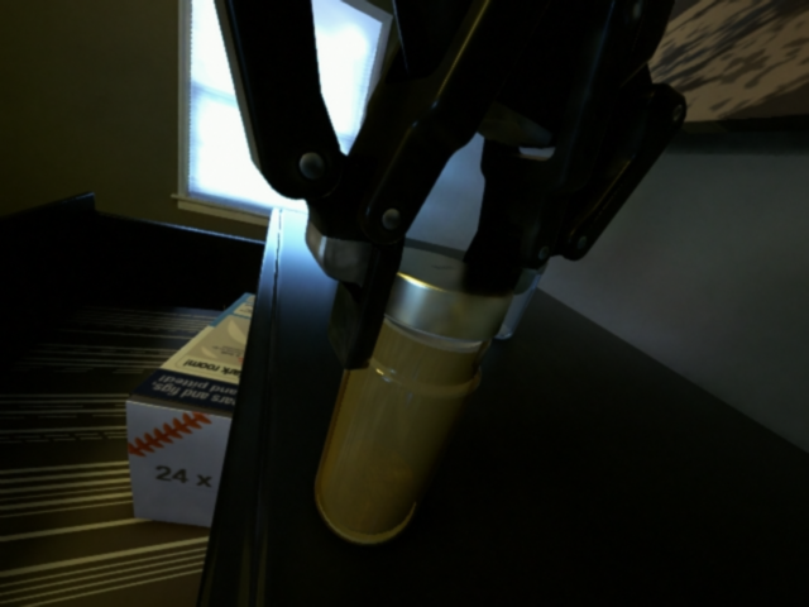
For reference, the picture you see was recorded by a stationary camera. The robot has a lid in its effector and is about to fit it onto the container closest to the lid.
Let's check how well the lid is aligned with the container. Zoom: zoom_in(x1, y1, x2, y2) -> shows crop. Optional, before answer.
zoom_in(310, 220, 570, 480)
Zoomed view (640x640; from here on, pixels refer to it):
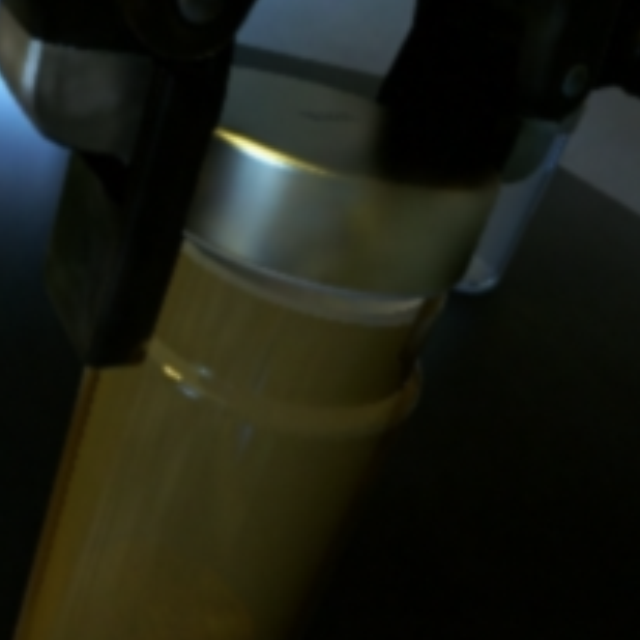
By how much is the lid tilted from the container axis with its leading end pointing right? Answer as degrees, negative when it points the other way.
2
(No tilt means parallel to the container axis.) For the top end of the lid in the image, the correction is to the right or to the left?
right
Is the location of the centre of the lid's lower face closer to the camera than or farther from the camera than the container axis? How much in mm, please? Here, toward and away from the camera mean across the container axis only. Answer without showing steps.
4 mm farther
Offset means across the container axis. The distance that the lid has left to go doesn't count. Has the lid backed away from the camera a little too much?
Yes
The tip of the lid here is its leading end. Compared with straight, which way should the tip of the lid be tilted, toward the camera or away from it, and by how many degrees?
Away from the camera, 2°
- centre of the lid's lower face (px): (298, 212)
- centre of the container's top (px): (271, 307)
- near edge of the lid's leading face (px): (272, 278)
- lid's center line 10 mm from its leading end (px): (321, 140)
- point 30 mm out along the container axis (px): (349, 96)
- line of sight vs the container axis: 61 deg
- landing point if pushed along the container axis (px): (268, 293)
